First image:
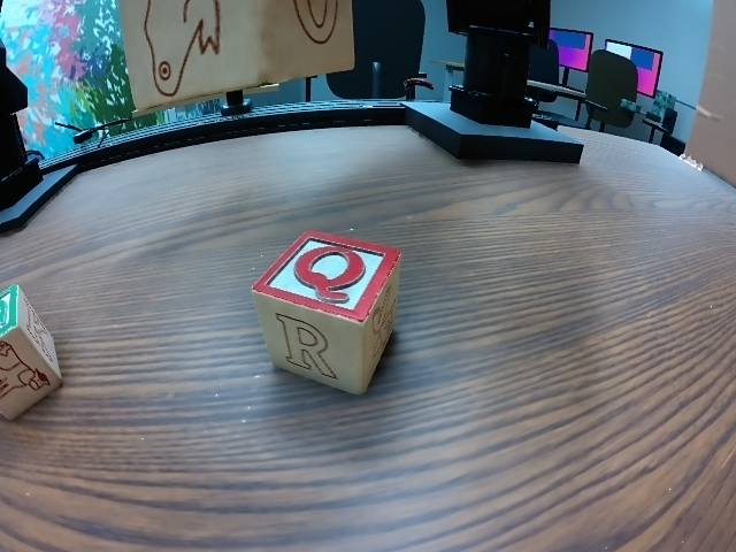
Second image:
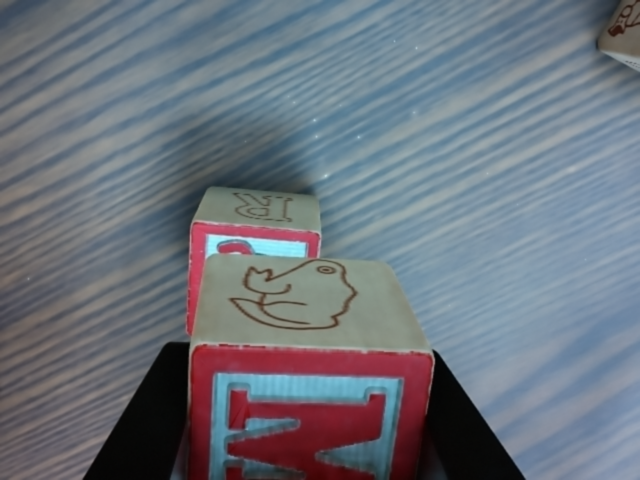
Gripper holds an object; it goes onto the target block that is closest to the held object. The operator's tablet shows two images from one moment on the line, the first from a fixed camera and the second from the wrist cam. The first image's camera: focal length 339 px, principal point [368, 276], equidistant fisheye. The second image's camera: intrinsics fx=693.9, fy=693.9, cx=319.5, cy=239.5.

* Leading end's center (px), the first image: [247, 83]
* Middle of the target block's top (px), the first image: [329, 267]
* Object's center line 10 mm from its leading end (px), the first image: [241, 30]
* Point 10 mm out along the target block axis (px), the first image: [327, 233]
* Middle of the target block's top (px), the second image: [252, 286]
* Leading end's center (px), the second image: [292, 339]
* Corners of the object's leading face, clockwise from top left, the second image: [205, 250], [392, 260], [370, 418], [199, 414]
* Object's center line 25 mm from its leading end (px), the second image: [303, 429]
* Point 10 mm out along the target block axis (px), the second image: [249, 304]
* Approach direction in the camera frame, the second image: [-0.03, -0.34, 0.94]
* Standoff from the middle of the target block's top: 46 mm
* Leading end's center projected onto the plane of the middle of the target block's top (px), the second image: [294, 243]
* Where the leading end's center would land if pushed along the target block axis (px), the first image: [275, 286]
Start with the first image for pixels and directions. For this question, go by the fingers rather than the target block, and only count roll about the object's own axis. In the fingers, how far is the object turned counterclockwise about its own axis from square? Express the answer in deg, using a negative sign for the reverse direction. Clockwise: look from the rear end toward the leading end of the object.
-0.9
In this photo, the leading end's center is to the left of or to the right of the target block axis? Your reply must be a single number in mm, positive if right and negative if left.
-14
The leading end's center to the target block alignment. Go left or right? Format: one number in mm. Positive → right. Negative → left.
14
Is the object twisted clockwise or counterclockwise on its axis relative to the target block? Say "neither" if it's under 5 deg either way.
neither
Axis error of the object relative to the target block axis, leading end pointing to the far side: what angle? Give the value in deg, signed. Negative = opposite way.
-2.0
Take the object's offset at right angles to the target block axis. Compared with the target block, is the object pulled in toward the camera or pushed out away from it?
Pulled in
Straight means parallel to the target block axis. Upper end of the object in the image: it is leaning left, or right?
left
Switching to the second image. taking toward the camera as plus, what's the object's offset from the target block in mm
+12 mm
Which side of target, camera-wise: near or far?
Near.
